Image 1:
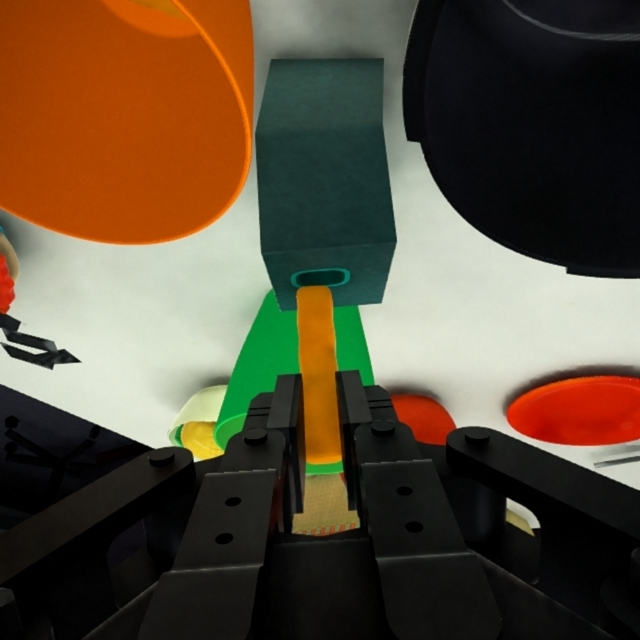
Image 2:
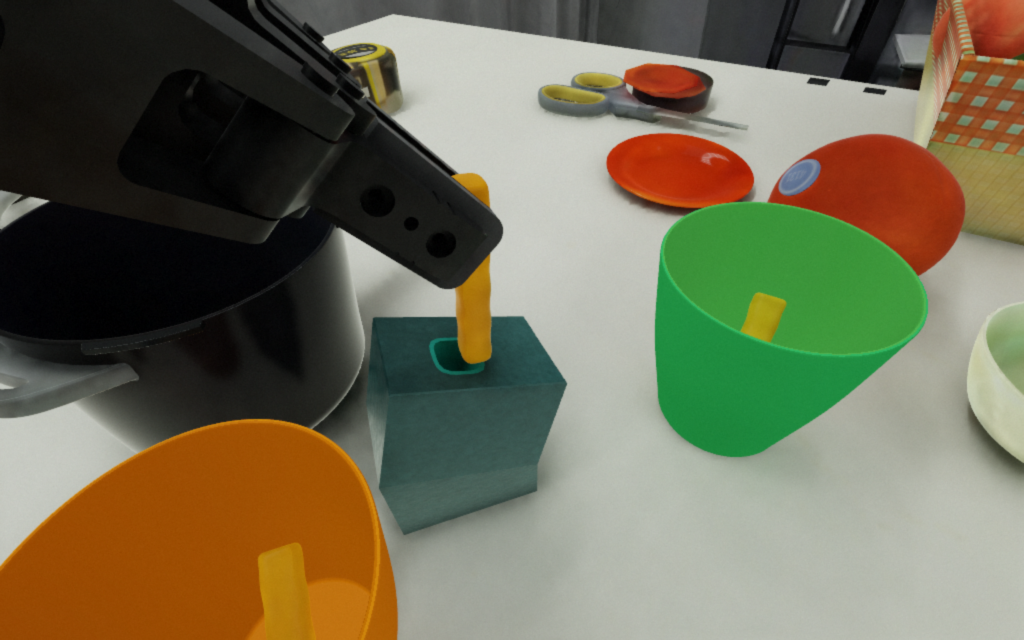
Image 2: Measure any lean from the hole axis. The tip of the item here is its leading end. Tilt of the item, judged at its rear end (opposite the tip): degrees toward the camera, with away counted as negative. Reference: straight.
5°
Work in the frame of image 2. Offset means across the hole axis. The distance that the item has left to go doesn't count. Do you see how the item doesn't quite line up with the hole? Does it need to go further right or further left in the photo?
It needs to go further left.
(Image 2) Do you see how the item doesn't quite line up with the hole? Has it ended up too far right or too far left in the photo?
It's ended up too far right.
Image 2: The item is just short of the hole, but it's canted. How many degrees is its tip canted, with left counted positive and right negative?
-11°
